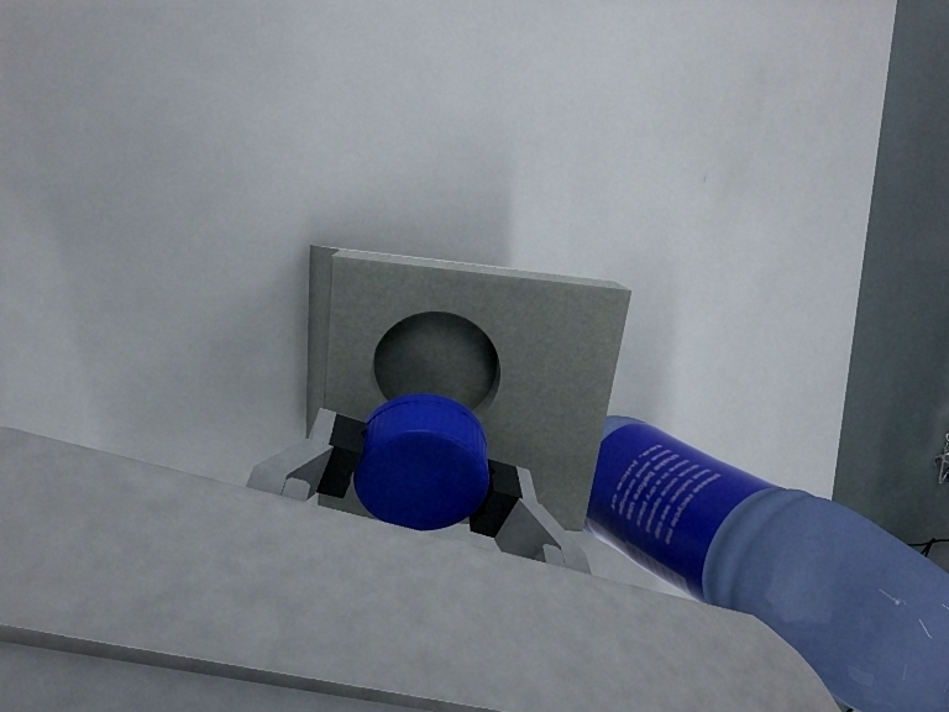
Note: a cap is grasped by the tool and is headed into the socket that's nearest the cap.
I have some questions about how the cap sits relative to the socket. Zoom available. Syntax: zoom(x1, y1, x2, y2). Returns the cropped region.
zoom(270, 220, 620, 570)
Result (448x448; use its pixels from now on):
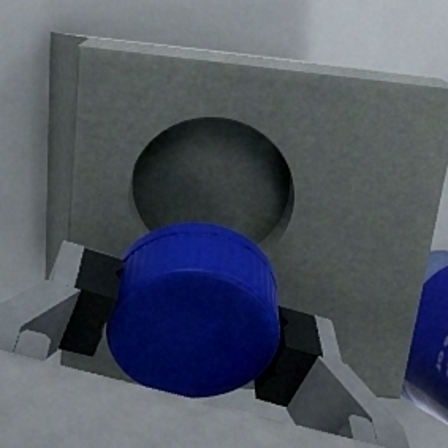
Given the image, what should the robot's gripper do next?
Tilt the cap's tail end 13 deg toward the camera, pivoting on its leading end. Move the cap 4.3 mm right and 16.9 mm toward the camera. Then push it straight in.
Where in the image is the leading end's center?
x=194, y=289
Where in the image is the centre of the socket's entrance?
x=211, y=198
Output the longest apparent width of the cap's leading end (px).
163 px
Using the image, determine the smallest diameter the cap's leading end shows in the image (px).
127 px
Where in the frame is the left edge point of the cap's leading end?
x=112, y=289
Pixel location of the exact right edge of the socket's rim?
x=294, y=198
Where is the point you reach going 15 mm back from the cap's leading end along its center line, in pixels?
x=193, y=330
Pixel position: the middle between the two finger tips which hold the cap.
x=191, y=298
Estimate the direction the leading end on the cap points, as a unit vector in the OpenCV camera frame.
[-0.06, -0.50, 0.86]
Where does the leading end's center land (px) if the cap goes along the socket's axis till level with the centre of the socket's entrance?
x=195, y=256
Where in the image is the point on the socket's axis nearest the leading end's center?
x=212, y=225
